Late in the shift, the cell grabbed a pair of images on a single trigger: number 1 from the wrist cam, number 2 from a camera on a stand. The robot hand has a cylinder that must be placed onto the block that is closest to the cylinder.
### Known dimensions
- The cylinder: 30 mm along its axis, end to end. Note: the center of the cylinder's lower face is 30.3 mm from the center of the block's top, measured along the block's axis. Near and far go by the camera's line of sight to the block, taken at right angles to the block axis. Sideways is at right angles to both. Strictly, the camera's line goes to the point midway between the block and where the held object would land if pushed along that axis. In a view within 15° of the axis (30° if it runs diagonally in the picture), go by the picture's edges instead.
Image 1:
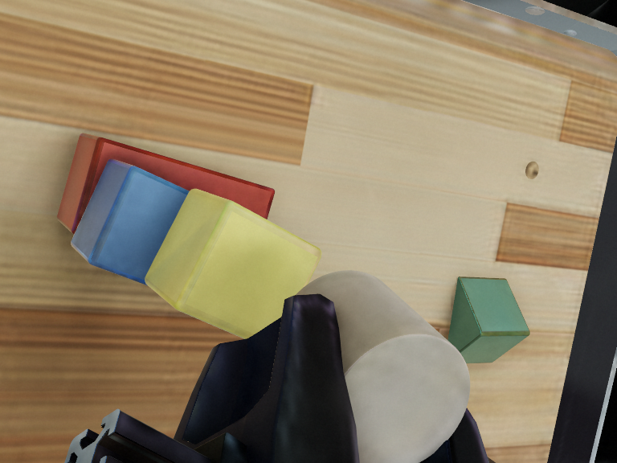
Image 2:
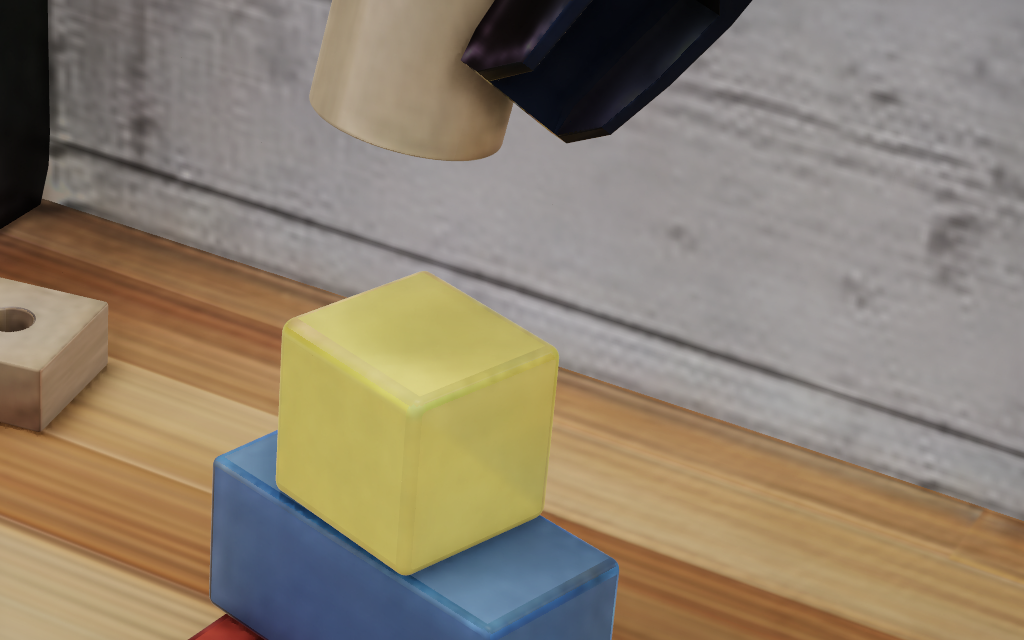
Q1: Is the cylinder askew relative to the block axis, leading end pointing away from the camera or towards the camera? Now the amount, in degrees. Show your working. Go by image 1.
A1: Leading end at (338, 330)
20 mm back along its center line: (378, 378)
If it were straight, that would be at (391, 361)
The difference has a component of 2.5 px towards the camera
At about 4.13 px/mm, that's 2.5 / 4.13 = 0.6 mm
Its back end leans asin(0.6 / 20) = 2° that way, so its leading end points away from the camera
So: Away, 2°
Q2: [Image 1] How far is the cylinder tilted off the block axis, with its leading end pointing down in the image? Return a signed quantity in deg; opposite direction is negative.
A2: -12
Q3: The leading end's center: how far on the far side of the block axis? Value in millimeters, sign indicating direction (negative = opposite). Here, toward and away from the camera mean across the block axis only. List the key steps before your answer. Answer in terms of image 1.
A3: Image 1: leading end at (338, 330), block at (254, 279)
Image 2: leading end at (405, 121), block at (421, 332)
Let g be the gap along the axis, d the offset away from image 1's camera, and s the offset downward in image 1
s ≈ 0.8 mm
In image 1 it looks 20.9 mm out along the axis: 0.46 g + 0.89 d = 20.9
In image 2 it looks 29.6 mm out along the axis: 0.87 g + 0.38 d + 0.32 s = 29.6
Solving: g = 30.3 mm, d = 7.8 mm
So: 7.8
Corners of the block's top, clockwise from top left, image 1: (230, 200), (326, 252), (276, 352), (175, 309)
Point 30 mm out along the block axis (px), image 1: (312, 311)
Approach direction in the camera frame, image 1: [-0.47, -0.17, 0.87]
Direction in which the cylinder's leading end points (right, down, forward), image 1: [-0.34, -0.32, 0.88]
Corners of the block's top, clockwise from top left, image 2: (279, 318), (426, 264), (563, 346), (415, 406)
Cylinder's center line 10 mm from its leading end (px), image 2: (422, 56)
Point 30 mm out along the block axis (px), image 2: (434, 146)
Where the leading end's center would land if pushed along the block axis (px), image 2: (393, 308)
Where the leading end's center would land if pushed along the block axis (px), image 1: (277, 296)
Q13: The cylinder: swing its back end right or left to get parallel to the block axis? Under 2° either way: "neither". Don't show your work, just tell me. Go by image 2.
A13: Left
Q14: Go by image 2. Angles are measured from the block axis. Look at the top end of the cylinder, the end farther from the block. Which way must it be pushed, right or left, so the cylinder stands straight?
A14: Left
